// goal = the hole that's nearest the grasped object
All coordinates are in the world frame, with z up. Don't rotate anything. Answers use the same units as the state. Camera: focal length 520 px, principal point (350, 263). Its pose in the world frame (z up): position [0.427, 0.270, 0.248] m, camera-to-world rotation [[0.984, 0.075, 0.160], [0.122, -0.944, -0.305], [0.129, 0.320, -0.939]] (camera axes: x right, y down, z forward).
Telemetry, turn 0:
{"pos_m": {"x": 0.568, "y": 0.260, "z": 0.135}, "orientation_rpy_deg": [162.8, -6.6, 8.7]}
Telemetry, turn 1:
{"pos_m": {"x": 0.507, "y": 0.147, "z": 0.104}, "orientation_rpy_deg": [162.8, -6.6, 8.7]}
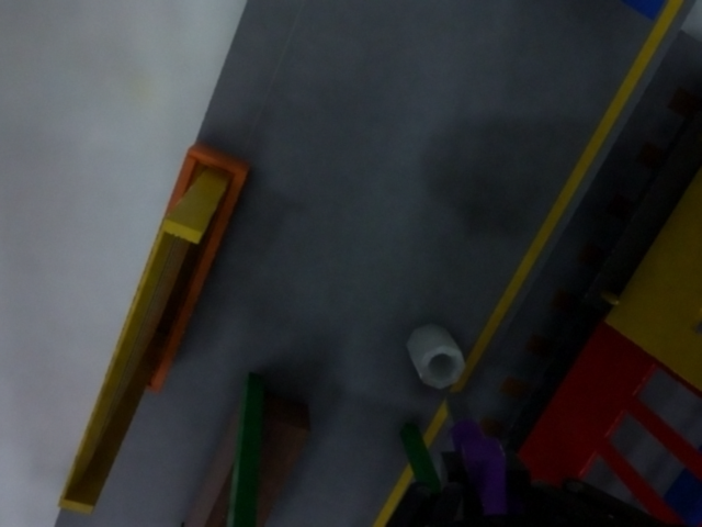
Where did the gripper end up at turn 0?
{"x": 0.568, "y": 0.260, "z": 0.135}
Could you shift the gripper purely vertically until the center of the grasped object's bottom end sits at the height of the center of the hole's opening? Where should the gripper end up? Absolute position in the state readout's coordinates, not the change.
{"x": 0.507, "y": 0.147, "z": 0.080}
